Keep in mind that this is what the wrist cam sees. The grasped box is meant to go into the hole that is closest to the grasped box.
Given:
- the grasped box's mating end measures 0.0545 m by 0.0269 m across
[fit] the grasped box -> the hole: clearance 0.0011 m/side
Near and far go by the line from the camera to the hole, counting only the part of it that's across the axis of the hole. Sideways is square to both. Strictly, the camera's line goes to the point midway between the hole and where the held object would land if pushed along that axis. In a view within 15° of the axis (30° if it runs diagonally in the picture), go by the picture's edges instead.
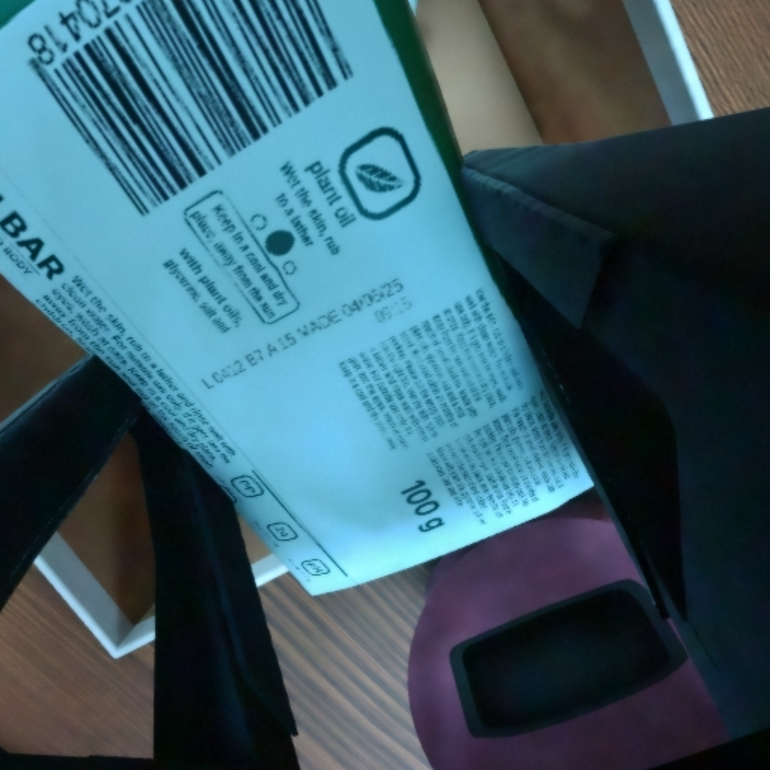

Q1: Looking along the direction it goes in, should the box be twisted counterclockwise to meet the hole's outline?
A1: Yes.
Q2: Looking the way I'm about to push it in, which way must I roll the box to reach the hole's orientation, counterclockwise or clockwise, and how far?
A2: Counterclockwise, 4°.
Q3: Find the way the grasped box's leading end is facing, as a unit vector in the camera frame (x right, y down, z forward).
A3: [0.45, 0.70, 0.56]
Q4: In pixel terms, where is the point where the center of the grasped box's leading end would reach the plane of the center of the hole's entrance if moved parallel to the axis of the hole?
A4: (538, 662)
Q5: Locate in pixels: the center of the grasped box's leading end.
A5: (440, 510)
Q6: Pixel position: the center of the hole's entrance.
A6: (559, 658)
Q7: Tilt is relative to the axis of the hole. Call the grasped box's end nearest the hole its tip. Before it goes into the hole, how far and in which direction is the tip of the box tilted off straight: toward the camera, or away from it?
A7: 12° toward the camera
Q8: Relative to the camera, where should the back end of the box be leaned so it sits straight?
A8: Toward the camera
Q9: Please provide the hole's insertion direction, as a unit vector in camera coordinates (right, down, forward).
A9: [0.39, 0.58, 0.72]
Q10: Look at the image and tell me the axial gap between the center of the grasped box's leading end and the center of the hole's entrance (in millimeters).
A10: 86.3 mm
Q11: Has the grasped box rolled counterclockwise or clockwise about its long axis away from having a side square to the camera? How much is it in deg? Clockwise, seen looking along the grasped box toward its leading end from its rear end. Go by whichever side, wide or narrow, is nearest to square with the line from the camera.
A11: clockwise, 14 deg
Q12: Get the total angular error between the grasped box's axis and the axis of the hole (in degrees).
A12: 12 deg
